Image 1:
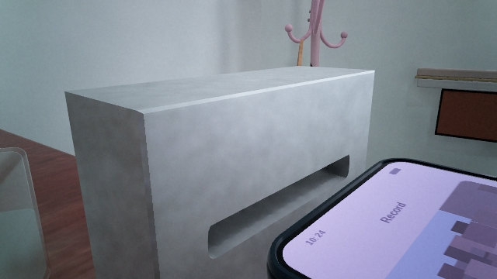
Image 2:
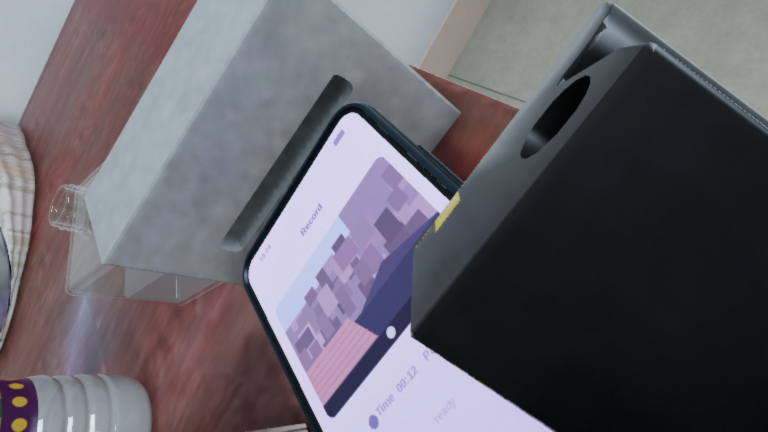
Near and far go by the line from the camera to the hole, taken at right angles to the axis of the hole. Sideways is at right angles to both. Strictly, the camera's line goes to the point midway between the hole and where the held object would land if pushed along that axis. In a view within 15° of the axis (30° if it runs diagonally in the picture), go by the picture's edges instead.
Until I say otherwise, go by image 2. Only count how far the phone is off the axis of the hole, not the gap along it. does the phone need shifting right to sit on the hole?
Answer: yes

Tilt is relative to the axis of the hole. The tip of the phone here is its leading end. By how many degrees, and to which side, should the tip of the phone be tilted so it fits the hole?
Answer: 2° to the left

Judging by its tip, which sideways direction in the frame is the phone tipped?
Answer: Right

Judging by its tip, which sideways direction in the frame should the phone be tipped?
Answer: Left

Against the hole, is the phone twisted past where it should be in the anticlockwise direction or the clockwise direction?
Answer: anticlockwise

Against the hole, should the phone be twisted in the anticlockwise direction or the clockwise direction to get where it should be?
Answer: clockwise

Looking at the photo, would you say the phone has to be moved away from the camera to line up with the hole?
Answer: Yes

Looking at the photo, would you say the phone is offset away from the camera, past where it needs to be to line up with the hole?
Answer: No

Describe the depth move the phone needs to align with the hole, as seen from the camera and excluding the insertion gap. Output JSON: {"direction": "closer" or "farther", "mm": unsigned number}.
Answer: {"direction": "farther", "mm": 2.0}
